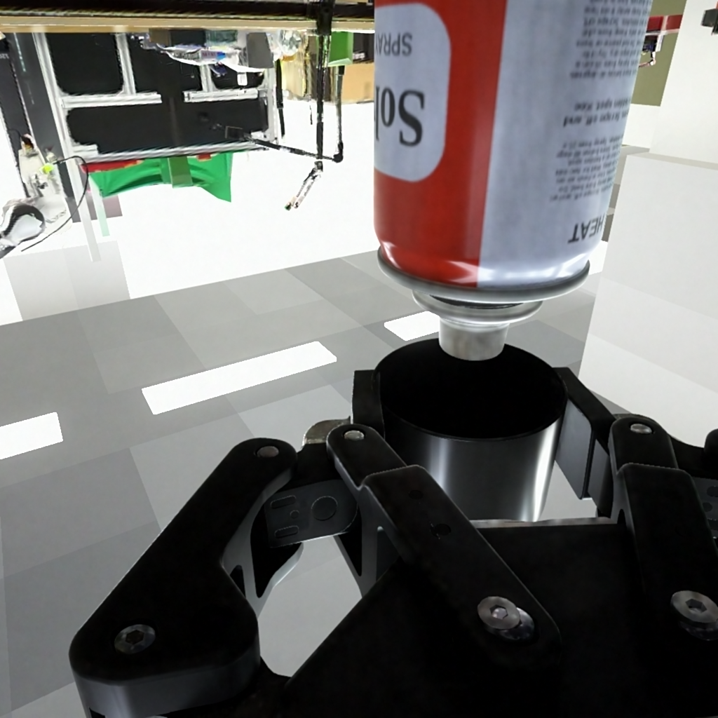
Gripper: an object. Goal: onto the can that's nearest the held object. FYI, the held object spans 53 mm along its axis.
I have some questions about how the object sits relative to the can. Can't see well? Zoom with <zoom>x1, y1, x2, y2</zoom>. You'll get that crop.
<zoom>390, 270, 650, 530</zoom>
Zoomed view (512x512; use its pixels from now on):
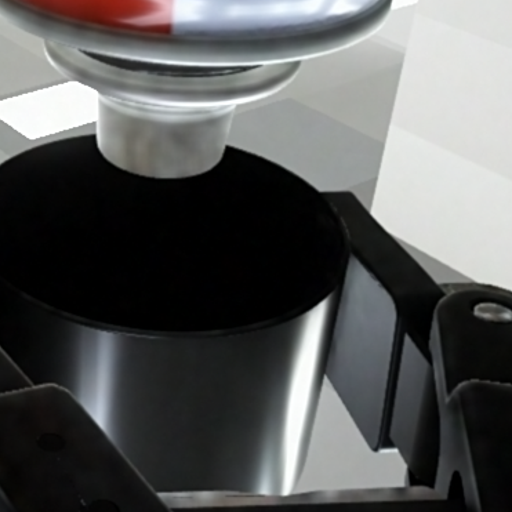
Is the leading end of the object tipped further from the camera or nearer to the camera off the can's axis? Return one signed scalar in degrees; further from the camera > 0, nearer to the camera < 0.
0
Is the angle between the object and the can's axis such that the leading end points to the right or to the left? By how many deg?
left, 1°
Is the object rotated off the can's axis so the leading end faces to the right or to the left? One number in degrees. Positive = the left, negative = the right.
1
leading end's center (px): x=152, y=218
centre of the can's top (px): x=159, y=150
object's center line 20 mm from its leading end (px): x=141, y=332
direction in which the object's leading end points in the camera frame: [-0.02, -0.87, -0.50]
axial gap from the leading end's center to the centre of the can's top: 10.7 mm
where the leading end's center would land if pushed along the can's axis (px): x=159, y=150
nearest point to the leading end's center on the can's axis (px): x=152, y=218
